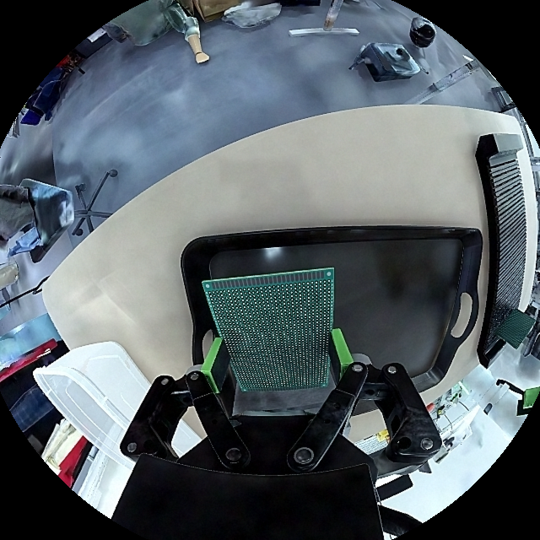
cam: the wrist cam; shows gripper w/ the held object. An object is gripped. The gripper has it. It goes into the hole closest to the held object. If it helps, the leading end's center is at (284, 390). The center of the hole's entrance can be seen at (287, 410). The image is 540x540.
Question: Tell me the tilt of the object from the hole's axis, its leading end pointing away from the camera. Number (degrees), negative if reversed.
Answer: 8.2
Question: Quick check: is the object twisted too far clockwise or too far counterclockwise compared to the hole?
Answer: clockwise
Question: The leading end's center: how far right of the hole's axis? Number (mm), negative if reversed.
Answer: 0
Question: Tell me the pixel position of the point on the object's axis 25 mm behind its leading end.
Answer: (281, 375)
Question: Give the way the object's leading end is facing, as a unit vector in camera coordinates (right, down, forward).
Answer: [0.13, 0.91, 0.40]
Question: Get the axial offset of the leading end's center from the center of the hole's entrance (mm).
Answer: 35
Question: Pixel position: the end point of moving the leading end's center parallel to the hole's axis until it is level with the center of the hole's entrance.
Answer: (287, 410)
